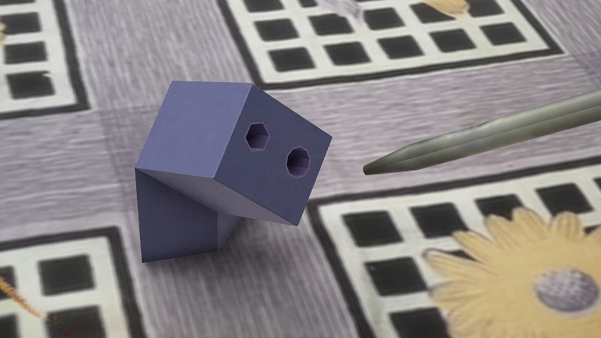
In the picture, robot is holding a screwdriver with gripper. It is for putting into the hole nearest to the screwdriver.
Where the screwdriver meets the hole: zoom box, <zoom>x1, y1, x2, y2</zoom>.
<zoom>230, 40, 470, 280</zoom>
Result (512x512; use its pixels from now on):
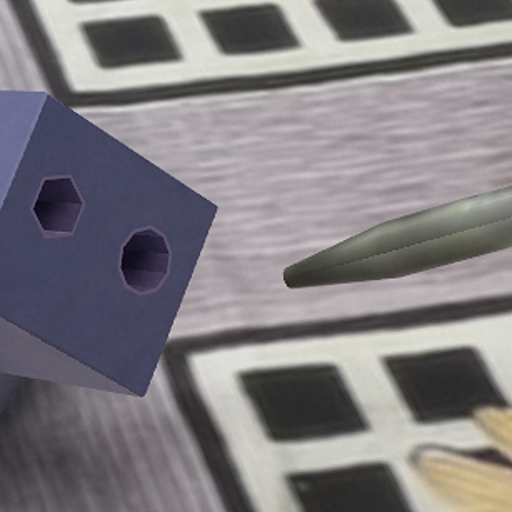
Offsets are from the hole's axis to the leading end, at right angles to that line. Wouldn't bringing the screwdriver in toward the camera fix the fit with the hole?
No
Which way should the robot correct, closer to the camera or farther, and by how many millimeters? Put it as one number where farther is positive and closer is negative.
+2 mm
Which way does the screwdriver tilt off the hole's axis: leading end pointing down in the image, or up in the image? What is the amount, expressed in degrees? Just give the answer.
Down, 17°
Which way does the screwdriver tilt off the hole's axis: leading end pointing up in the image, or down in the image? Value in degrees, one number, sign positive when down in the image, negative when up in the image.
17
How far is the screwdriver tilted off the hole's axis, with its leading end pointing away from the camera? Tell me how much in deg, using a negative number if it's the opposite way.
-4
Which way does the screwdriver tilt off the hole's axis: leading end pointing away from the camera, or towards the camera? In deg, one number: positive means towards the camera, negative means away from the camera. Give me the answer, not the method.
4
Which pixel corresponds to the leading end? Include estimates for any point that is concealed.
x=290, y=277
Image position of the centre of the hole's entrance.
x=145, y=260
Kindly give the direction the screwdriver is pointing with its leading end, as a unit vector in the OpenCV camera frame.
[-0.71, 0.21, 0.67]
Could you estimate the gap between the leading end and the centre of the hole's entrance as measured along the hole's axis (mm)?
27 mm
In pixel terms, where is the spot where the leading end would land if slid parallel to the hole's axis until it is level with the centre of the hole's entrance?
x=129, y=260
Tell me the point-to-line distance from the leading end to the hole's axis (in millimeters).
2 mm
